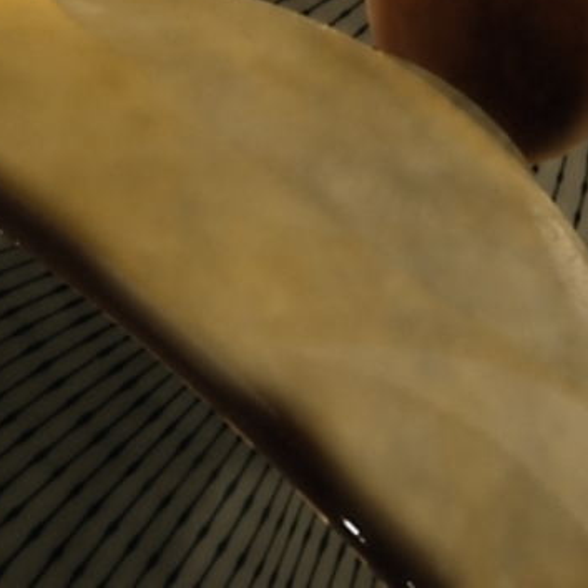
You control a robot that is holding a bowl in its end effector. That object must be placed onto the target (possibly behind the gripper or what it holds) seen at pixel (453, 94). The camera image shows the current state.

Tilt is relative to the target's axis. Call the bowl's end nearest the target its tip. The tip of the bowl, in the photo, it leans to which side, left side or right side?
right
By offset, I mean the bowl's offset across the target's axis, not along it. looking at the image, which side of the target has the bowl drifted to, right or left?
left
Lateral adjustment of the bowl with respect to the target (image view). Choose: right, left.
Right
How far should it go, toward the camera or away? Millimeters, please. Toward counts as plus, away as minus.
+3 mm
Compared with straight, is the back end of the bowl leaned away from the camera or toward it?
Toward the camera
